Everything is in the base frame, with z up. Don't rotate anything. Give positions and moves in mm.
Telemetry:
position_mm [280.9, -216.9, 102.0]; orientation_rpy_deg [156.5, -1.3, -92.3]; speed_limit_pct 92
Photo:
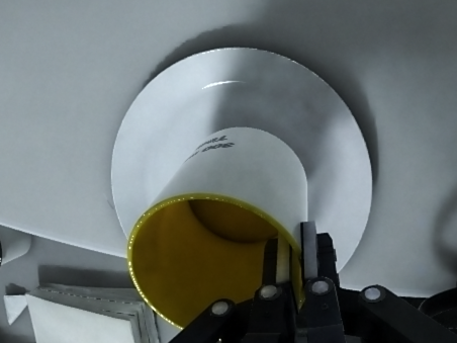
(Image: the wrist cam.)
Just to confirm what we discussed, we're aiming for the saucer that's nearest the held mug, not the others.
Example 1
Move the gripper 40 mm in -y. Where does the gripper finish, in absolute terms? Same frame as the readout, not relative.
[280.9, -256.9, 102.0]
